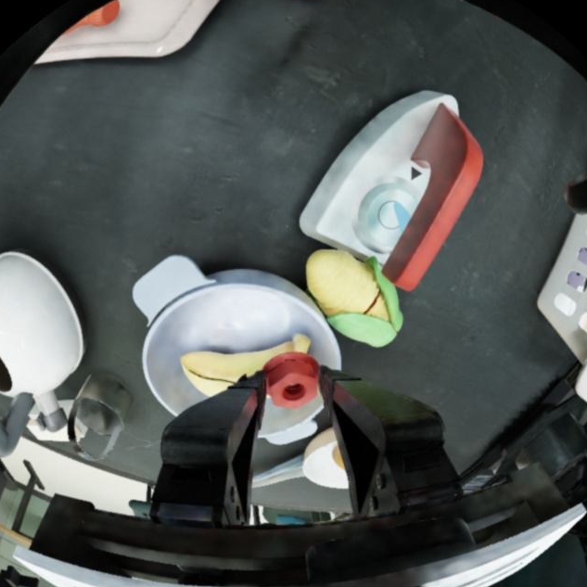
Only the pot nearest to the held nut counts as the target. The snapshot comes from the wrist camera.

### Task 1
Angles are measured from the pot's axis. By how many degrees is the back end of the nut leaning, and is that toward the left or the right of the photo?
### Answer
5.3°, toward the right.

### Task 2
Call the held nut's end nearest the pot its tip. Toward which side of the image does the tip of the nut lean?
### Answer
Left

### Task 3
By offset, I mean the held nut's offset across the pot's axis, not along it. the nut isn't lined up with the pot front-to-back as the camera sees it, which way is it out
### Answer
forward, toward the camera

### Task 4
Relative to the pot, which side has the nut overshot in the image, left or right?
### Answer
Right

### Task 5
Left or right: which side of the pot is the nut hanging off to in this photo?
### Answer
right

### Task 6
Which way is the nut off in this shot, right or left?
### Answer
It's off to the right.
